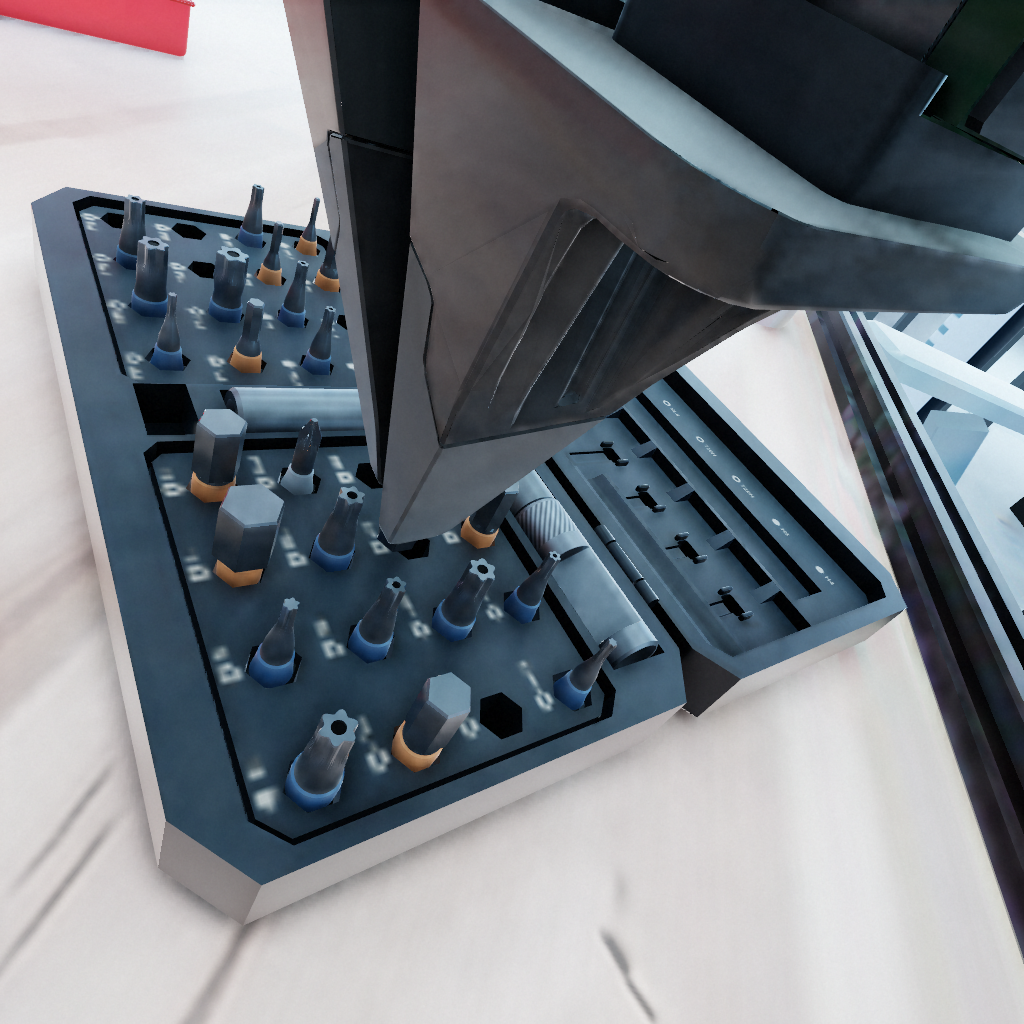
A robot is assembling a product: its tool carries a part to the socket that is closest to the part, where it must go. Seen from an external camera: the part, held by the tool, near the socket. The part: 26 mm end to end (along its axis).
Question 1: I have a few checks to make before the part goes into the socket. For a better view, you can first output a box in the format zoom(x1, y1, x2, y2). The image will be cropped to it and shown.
zoom(320, 480, 460, 620)
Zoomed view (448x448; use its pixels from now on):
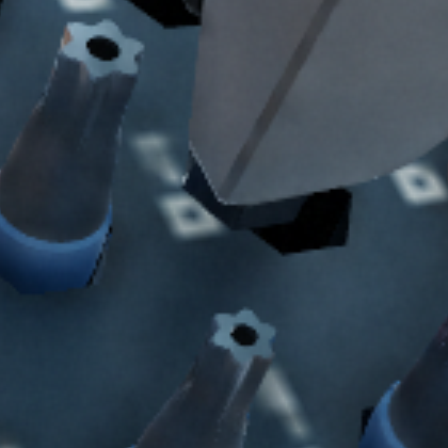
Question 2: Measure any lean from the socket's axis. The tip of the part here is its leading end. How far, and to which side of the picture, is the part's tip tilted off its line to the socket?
3° to the left
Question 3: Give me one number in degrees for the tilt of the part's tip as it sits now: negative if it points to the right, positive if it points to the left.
+3°
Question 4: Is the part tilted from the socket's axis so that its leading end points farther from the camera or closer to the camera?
farther
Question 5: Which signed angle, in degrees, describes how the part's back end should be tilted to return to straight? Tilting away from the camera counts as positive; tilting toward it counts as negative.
+5°
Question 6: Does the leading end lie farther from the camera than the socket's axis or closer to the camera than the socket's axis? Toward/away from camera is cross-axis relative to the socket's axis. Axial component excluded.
closer
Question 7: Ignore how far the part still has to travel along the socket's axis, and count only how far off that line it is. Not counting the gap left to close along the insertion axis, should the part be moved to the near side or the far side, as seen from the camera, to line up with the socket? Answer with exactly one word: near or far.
far
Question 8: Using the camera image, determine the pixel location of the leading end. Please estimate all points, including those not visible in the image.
x=238, y=185
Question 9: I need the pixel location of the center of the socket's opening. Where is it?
x=291, y=203
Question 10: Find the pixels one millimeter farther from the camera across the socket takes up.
12.3
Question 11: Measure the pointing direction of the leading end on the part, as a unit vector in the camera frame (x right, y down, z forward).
[-0.43, 0.60, 0.67]
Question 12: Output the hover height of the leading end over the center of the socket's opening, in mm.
2.8 mm
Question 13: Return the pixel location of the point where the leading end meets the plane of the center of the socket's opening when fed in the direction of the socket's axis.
x=224, y=218
